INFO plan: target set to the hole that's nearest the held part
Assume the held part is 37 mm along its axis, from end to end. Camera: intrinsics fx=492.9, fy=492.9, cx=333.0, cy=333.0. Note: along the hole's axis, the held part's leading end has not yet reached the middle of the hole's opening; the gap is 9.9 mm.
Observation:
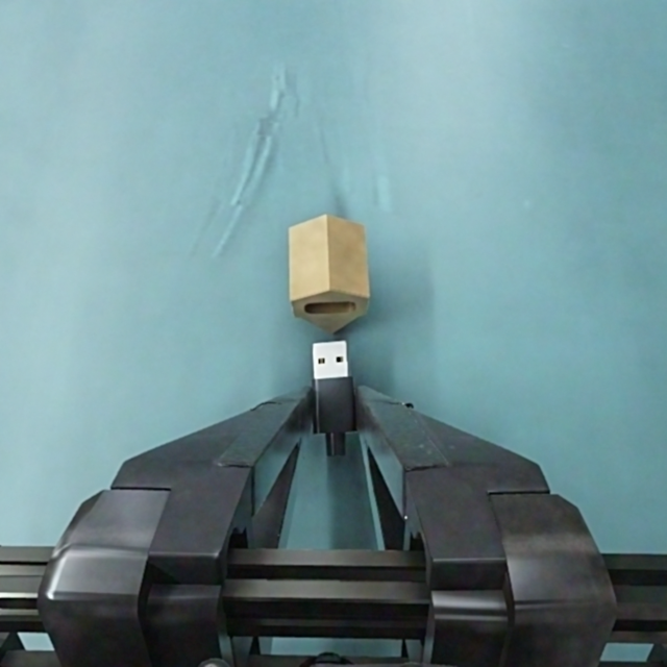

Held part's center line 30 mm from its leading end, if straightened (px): (334, 433)
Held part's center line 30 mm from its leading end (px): (335, 433)
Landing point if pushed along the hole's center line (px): (329, 316)
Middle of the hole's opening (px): (330, 308)
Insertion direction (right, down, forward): [-0.04, -0.94, 0.33]
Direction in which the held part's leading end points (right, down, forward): [-0.05, -0.97, 0.24]
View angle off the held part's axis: 77°

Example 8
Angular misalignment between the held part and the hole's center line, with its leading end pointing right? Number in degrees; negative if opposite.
-1

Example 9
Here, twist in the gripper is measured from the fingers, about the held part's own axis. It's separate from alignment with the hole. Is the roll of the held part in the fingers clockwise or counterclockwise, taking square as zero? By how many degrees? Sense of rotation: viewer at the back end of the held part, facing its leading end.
Counterclockwise, 9°
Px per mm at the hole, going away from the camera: 1.1
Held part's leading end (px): (330, 343)

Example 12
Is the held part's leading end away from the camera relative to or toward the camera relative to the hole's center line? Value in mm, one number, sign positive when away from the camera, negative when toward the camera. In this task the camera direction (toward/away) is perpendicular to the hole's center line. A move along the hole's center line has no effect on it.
8

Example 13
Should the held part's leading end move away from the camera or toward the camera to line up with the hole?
Toward
